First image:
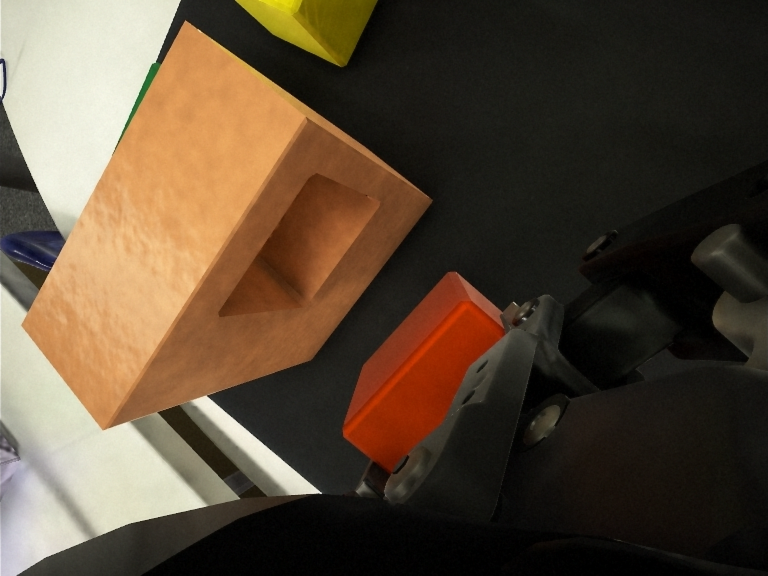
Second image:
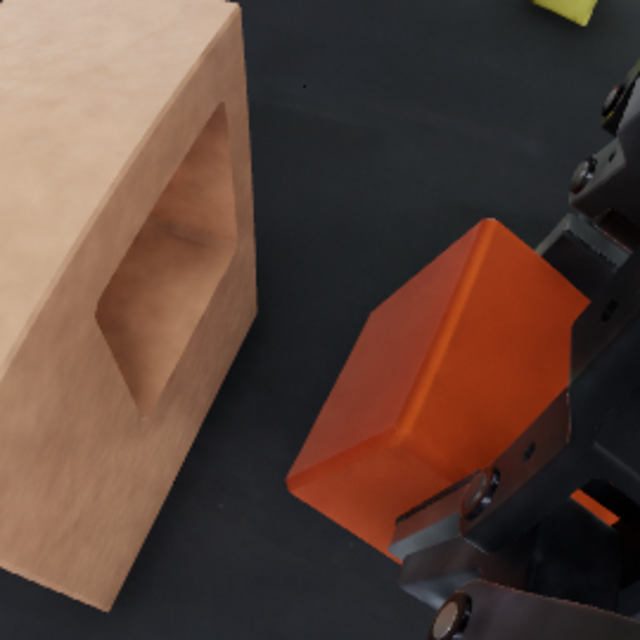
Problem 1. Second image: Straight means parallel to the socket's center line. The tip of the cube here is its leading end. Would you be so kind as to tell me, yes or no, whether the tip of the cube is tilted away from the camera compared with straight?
No
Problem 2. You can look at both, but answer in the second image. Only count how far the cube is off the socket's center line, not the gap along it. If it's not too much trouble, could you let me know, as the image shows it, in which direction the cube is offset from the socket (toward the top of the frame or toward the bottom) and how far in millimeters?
Toward the bottom of the frame, 2 mm
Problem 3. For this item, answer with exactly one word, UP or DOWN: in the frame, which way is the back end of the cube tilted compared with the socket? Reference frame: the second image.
DOWN
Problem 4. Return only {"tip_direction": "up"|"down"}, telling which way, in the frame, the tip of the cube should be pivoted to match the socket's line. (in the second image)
{"tip_direction": "down"}
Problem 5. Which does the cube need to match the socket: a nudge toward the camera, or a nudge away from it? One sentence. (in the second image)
It needs a nudge toward the camera.
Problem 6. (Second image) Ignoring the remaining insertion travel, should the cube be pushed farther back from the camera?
No.
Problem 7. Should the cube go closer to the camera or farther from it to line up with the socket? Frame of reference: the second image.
Closer
